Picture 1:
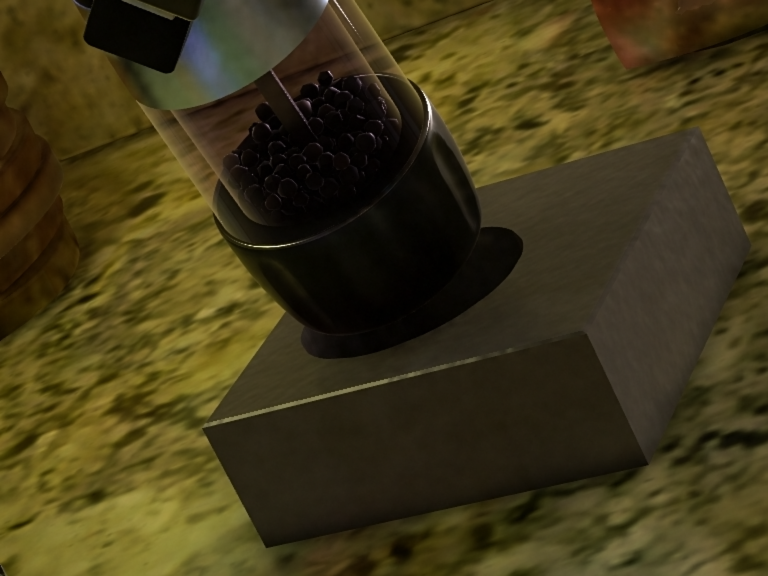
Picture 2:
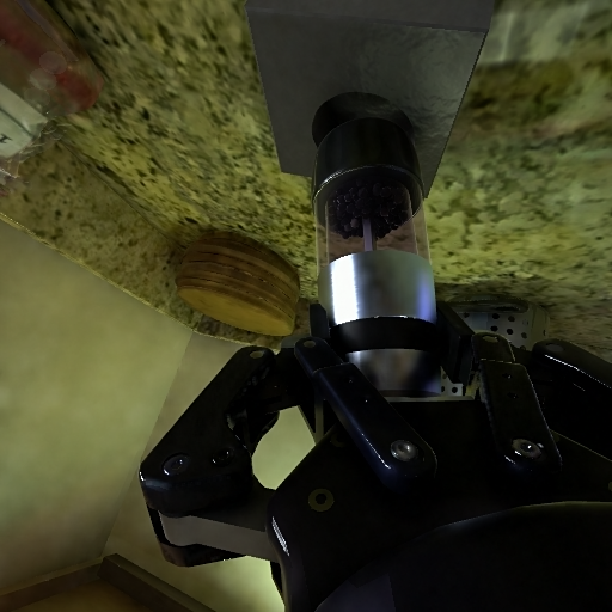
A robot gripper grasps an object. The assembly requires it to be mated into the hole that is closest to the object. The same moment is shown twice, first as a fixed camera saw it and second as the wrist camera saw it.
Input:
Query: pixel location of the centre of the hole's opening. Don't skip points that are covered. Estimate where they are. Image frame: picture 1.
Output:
(411, 291)

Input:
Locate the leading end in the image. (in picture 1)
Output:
(387, 257)

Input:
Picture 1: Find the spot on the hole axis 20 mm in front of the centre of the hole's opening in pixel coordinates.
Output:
(377, 224)

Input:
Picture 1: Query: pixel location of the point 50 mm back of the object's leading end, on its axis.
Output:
(290, 116)

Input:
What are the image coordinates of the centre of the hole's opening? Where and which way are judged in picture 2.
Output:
(361, 139)

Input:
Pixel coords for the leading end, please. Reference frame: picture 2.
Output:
(362, 156)

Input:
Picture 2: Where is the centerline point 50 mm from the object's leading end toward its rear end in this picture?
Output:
(368, 228)

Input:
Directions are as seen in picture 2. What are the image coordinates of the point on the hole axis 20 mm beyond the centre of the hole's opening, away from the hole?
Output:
(353, 166)

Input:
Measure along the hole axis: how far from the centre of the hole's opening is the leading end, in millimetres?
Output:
12 mm

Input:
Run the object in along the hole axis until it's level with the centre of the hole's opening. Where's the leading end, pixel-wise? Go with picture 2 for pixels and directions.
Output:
(367, 140)

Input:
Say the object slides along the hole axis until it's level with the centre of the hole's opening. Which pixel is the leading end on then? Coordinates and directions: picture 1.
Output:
(407, 298)

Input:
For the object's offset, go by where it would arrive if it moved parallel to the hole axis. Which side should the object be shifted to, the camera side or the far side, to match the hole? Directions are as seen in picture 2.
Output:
The far side, 1 mm.

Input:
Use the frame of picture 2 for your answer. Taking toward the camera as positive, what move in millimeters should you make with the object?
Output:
-1 mm

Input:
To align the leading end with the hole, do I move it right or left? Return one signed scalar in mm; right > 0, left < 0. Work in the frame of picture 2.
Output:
-3

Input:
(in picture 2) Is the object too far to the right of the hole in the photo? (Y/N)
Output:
Y

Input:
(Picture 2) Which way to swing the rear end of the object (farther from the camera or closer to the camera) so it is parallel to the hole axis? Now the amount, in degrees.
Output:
farther, 5°

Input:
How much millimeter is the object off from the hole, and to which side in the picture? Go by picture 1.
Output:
2 mm to the left

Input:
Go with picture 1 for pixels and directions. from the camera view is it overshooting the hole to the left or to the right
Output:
to the left
